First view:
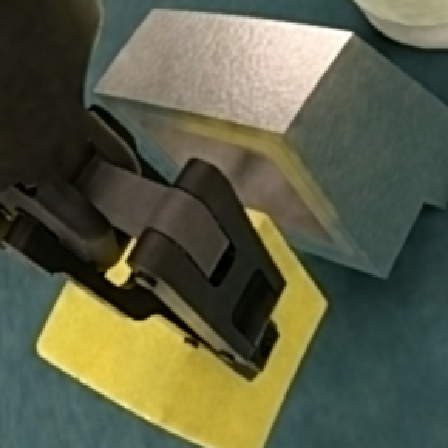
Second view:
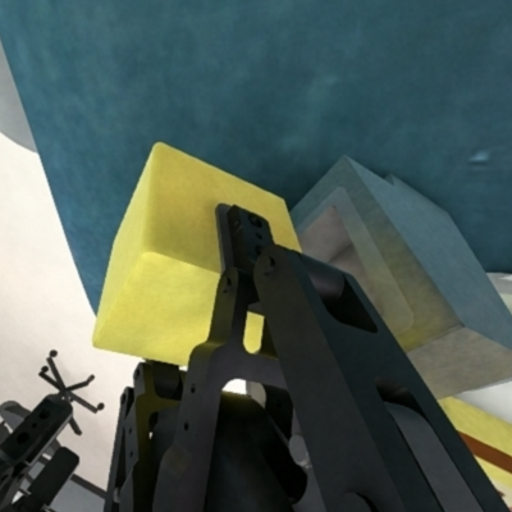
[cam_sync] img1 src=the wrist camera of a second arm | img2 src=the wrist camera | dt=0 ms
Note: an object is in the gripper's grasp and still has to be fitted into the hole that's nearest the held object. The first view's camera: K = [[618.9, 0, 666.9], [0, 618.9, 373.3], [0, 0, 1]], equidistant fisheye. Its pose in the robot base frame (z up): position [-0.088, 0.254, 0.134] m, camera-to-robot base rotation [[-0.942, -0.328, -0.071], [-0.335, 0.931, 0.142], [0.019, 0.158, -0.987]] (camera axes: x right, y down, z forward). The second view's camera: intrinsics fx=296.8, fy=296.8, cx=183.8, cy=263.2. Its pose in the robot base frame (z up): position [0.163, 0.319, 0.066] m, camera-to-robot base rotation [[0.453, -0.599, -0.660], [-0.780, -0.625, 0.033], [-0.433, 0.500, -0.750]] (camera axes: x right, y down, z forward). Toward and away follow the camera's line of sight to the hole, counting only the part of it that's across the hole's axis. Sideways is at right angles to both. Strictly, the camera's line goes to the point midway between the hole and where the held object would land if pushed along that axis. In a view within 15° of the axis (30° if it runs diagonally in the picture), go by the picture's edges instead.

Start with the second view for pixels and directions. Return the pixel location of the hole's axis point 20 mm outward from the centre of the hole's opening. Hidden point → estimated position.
[266, 279]

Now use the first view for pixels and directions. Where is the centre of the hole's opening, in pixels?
[237, 183]

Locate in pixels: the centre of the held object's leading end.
[233, 238]

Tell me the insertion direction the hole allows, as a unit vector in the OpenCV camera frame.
[0.30, -0.92, 0.26]

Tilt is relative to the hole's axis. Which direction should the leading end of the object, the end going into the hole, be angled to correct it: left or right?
left

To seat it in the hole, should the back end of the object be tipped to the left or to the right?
right

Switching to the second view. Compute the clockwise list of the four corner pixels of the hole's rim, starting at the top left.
[250, 282], [333, 202], [390, 314], [261, 386]

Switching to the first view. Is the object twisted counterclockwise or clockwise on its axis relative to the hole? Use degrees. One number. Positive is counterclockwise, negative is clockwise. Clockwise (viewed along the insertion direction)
-1

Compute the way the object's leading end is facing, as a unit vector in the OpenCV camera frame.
[0.29, -0.89, 0.35]

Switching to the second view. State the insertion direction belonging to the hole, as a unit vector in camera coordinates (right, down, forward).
[0.89, 0.38, 0.27]

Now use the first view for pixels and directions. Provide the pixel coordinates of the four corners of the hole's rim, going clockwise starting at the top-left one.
[134, 118], [267, 152], [340, 246], [217, 205]

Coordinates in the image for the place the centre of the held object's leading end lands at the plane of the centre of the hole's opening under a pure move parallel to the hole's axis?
[258, 192]

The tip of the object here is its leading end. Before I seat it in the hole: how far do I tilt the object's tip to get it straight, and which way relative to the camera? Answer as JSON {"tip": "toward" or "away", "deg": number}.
{"tip": "toward", "deg": 4}

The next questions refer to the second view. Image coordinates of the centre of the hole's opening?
[297, 293]

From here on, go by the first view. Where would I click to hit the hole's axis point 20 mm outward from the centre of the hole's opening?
[213, 228]

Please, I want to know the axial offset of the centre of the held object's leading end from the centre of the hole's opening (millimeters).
20.1 mm

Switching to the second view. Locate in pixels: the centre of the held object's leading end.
[254, 287]

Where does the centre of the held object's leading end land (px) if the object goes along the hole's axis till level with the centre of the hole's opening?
[284, 300]
